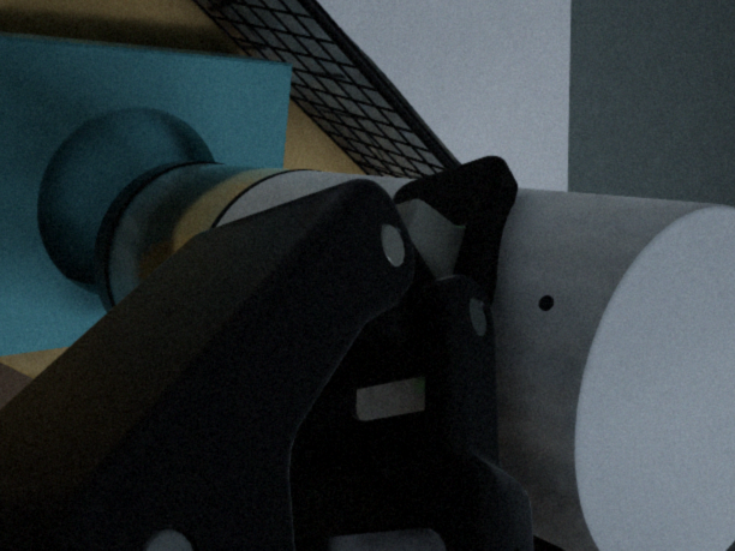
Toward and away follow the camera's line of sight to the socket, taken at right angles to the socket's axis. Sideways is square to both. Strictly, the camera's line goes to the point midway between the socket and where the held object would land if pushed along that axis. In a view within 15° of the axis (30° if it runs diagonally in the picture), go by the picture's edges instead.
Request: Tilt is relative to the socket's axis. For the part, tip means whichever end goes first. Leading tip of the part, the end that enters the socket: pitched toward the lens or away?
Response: Away

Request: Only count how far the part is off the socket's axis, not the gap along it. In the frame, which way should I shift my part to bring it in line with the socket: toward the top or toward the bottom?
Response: top

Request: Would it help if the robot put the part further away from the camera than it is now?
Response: No

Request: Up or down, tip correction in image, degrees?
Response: Up 6°
